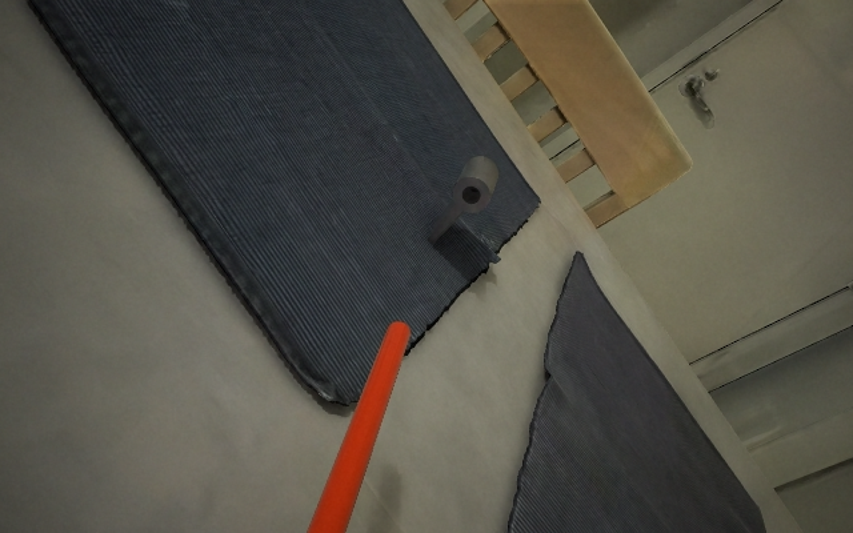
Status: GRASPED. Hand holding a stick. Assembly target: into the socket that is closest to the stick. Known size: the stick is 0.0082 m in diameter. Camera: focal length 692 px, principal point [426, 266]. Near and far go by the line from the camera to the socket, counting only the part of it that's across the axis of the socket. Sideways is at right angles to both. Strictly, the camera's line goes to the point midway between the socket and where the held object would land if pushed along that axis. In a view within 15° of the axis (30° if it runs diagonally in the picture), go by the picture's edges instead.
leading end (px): [399, 331]
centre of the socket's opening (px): [471, 195]
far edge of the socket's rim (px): [467, 203]
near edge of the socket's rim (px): [474, 187]
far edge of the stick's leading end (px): [394, 340]
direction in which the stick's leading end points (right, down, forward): [0.14, -0.40, 0.90]
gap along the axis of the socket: 164 mm
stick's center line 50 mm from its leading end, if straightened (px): [355, 422]
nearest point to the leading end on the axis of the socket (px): [400, 353]
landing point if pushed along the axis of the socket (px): [470, 179]
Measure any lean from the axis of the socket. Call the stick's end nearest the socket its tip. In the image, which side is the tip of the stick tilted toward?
Left
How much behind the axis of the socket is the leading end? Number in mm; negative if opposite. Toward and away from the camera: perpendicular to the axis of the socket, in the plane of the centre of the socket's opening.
-8
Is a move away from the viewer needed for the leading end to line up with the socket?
yes
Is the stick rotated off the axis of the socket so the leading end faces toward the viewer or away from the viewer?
away
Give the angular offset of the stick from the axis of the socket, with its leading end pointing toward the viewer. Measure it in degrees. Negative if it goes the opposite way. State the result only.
-3
